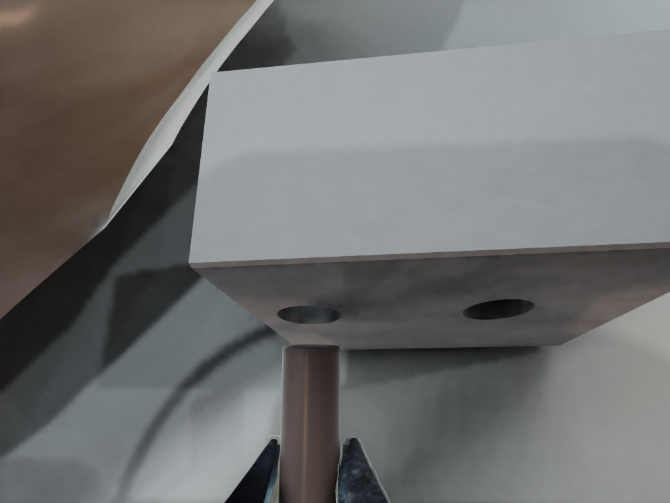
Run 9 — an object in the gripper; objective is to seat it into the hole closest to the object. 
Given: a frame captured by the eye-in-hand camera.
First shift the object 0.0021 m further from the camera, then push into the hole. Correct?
No. Swing the object's back end 11° nearer to the camera, pivoting on its leading end. Then make that move, and guide it straight in.
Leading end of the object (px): (311, 345)
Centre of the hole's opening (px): (309, 315)
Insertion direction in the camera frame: [0.00, -0.94, 0.35]
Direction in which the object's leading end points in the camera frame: [0.00, -0.99, 0.16]
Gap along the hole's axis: 0.0068 m
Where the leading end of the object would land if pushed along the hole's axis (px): (312, 313)
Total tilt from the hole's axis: 11°
